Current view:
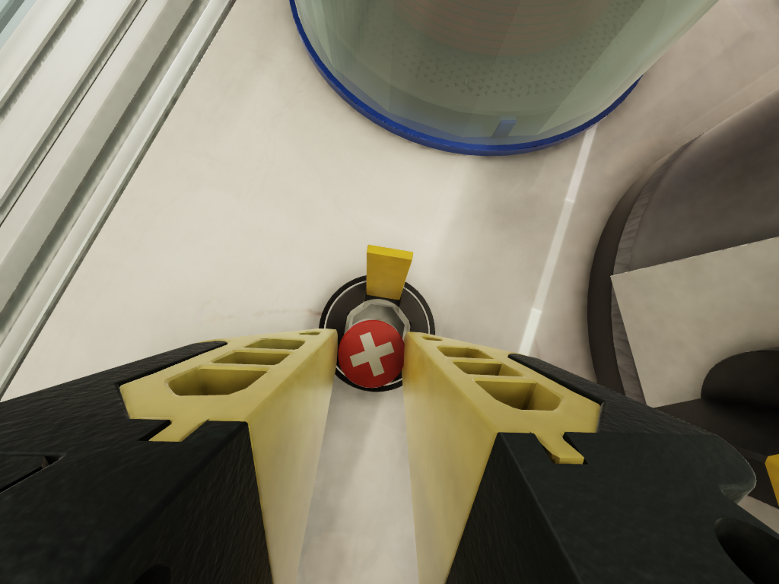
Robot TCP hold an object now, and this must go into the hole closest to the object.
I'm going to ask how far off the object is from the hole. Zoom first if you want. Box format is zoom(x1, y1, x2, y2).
zoom(250, 240, 470, 460)
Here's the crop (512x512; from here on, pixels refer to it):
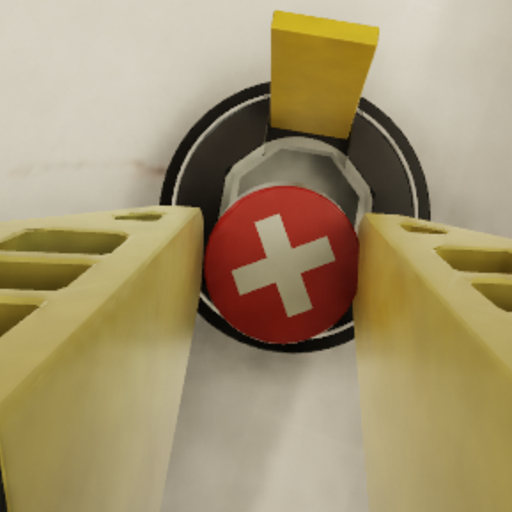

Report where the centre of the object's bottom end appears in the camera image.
[283, 253]

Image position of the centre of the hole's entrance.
[294, 223]

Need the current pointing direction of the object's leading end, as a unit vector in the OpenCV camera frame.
[-0.07, 0.00, 1.00]

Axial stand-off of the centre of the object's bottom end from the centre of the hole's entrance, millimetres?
Unclear from nearly end-on: about 6 to 18 mm. A side view would help.

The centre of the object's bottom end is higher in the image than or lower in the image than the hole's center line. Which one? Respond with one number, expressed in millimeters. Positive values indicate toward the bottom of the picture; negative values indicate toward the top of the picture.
4.2

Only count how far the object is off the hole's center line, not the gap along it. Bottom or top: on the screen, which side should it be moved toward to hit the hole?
top

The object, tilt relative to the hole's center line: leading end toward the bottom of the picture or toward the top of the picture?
Up

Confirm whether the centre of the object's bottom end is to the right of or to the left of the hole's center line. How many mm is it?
Left, 1.5 mm

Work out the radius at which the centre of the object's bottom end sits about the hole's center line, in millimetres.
4.5 mm

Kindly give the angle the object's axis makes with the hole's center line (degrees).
8 degrees
